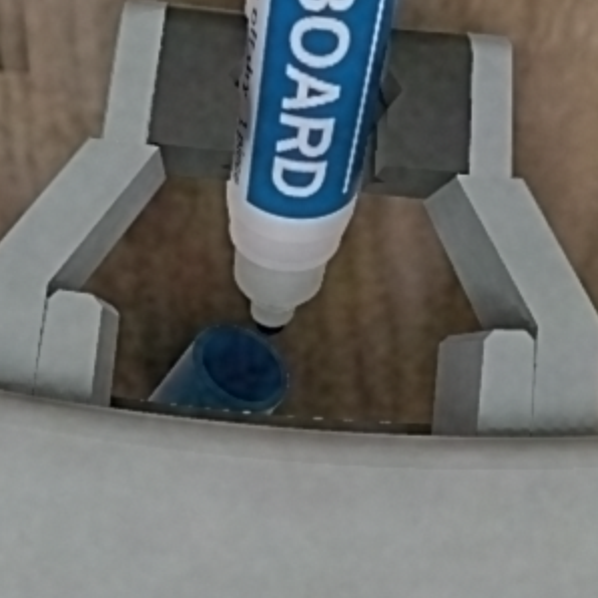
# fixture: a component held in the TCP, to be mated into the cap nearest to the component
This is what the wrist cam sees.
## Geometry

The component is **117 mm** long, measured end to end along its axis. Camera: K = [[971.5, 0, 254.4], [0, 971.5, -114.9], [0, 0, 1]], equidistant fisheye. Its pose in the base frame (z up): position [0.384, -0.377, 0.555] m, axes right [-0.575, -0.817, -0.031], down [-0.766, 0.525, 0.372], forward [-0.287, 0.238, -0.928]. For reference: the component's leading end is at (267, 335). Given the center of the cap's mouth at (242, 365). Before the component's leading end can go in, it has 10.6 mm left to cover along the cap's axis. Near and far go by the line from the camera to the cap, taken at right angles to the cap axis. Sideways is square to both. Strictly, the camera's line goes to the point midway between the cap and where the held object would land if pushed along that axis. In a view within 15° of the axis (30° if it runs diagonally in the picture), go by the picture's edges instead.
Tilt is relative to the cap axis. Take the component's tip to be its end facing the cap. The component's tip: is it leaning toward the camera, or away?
away
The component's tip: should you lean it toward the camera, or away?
toward
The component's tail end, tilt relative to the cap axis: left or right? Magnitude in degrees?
left, 17.7°
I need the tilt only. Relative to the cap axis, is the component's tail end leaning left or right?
left
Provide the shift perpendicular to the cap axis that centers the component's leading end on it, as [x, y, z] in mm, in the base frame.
[-0.8, -0.4, -1.7]
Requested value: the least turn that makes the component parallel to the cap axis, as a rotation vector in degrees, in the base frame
[4, 2, -22]
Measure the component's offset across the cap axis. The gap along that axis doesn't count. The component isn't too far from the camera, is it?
No, it isn't.
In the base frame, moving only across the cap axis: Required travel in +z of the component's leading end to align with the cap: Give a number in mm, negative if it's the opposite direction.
-1.7
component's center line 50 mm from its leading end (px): (308, 85)
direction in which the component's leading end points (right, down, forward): [-0.09, 0.90, 0.43]
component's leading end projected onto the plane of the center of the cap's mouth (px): (237, 371)
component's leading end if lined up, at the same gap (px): (272, 328)
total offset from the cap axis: 1.9 mm
